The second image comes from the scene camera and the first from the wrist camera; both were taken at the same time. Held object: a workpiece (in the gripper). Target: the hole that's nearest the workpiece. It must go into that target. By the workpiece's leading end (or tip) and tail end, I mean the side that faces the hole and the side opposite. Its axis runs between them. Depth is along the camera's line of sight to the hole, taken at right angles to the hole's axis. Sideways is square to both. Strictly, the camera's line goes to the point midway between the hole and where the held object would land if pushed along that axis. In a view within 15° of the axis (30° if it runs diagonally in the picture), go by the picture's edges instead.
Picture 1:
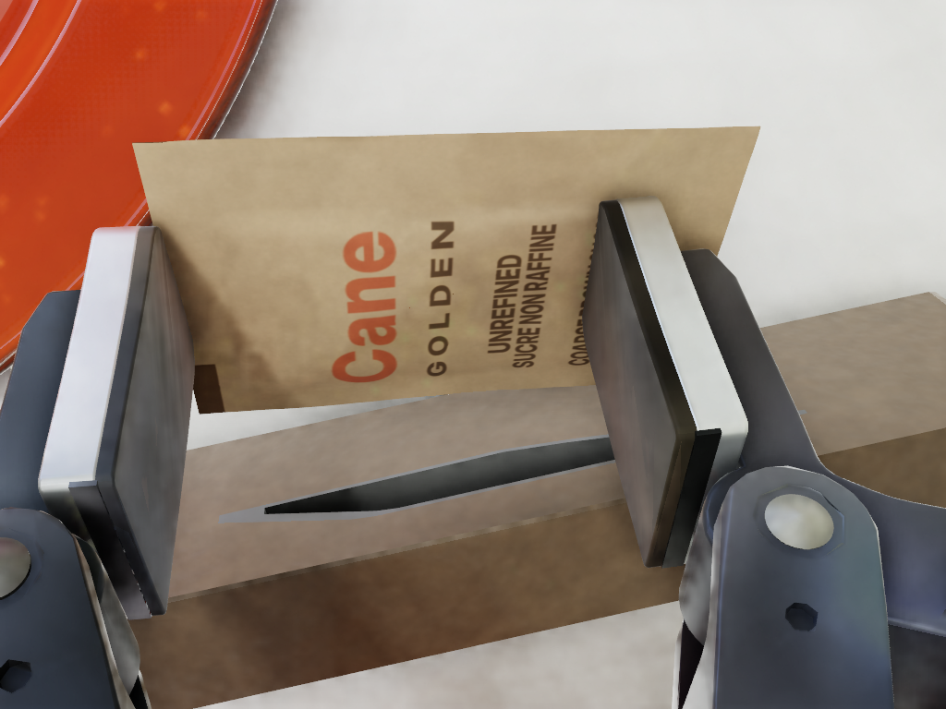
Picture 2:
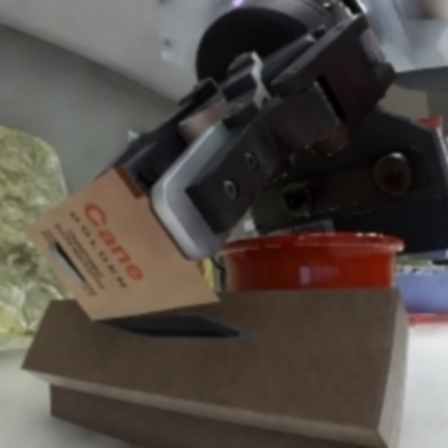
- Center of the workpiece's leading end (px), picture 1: [445, 395]
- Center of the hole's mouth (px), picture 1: [511, 466]
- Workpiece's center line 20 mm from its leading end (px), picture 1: [450, 289]
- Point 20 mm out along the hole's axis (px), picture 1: [488, 339]
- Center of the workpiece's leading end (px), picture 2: [144, 312]
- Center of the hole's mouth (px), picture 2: [154, 326]
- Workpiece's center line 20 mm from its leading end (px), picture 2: [106, 262]
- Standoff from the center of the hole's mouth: 12 mm
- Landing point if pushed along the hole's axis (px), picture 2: [167, 330]
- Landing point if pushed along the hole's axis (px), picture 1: [461, 470]
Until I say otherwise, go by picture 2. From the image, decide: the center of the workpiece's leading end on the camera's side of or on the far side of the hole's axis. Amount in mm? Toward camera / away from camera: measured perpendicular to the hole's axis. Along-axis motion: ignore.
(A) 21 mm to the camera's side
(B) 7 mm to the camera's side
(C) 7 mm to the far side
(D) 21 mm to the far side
B
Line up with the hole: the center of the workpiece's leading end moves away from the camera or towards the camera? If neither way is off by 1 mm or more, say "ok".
Away
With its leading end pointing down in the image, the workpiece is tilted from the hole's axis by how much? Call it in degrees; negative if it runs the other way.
16
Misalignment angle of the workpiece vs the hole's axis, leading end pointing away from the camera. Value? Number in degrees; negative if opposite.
-18
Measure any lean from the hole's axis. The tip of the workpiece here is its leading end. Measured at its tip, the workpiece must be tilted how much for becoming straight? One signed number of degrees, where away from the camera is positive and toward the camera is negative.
+18°
